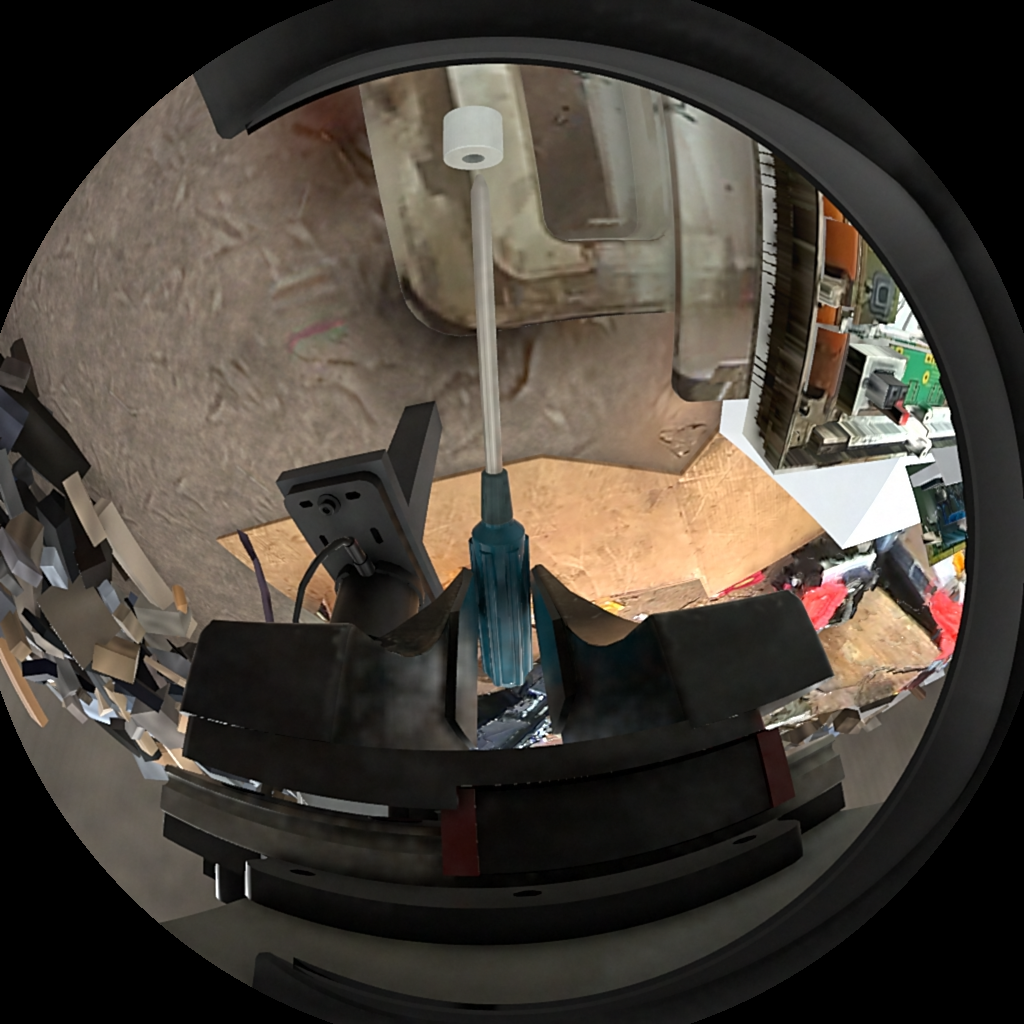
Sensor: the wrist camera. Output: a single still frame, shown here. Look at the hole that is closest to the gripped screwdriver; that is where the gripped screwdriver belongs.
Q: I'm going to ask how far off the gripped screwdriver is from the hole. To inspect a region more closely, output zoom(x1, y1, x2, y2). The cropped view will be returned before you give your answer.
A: zoom(390, 110, 550, 270)
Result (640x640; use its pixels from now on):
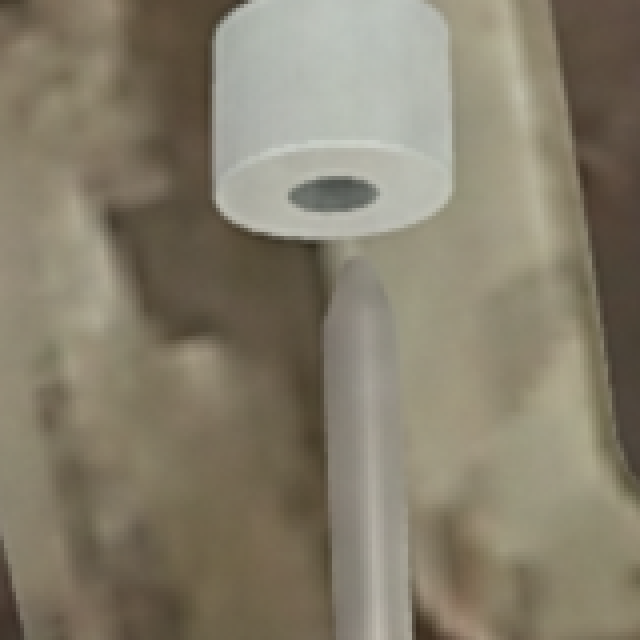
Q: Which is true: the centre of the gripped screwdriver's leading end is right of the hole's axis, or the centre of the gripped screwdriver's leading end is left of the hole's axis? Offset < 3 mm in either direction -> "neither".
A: neither
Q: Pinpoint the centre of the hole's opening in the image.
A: (333, 195)
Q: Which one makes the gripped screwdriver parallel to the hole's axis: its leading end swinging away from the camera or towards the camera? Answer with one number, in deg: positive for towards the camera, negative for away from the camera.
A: 0
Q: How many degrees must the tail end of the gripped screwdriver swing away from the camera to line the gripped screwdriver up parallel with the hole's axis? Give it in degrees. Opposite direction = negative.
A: 0
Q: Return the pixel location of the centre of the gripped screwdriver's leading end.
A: (357, 256)
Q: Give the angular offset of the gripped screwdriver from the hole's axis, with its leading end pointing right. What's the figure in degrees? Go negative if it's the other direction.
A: 0
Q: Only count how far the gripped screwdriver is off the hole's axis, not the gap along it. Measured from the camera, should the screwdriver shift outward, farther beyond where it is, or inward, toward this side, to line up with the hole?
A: Outward
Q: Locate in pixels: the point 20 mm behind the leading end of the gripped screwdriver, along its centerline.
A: (366, 490)
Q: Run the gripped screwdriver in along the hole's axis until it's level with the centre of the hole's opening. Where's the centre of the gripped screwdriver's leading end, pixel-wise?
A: (355, 148)
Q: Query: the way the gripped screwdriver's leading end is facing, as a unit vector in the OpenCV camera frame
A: [-0.04, -0.89, -0.46]
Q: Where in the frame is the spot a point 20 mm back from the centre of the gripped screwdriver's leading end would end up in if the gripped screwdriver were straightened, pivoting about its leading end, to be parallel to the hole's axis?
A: (364, 490)
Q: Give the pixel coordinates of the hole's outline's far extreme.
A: (334, 212)
